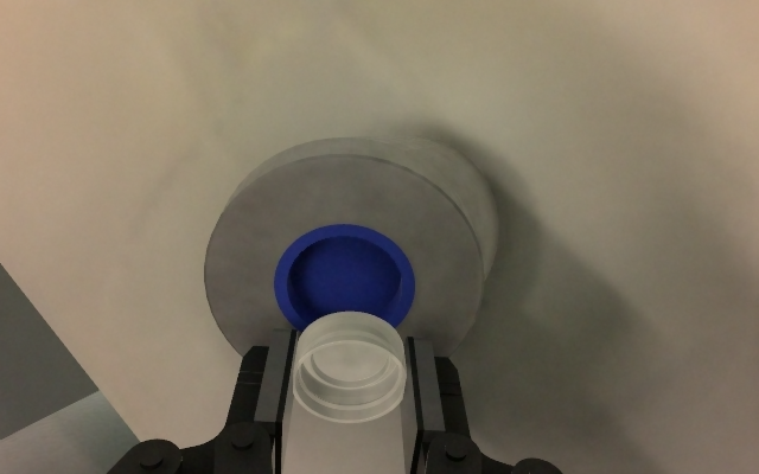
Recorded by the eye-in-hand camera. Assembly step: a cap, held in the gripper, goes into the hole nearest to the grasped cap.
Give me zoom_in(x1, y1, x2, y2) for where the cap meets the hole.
zoom_in(220, 60, 590, 430)
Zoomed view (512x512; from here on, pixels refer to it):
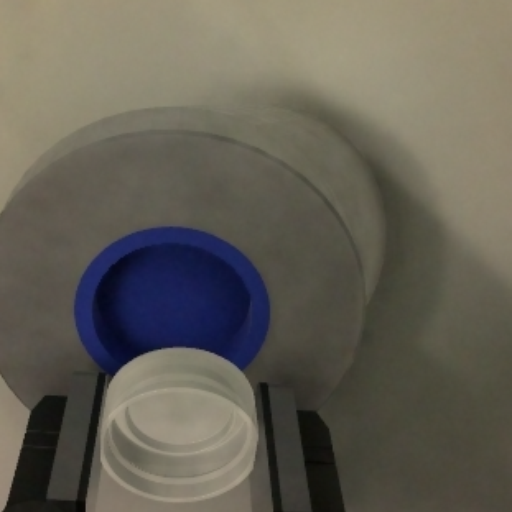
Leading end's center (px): (180, 402)
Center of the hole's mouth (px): (172, 315)
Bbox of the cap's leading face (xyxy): [105, 345, 254, 454]
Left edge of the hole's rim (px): (91, 310)
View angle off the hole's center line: 31 deg
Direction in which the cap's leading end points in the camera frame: [-0.02, -0.55, 0.83]
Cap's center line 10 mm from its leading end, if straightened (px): (178, 432)
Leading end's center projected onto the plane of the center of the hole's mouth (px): (180, 397)

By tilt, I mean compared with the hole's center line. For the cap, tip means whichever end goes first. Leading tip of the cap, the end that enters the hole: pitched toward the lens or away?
Toward the lens

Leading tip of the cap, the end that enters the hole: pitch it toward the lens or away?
Away

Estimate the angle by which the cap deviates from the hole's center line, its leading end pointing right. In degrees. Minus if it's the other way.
-1

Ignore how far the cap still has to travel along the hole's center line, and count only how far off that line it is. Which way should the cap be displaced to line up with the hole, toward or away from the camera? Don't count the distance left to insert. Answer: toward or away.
toward

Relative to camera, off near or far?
Far
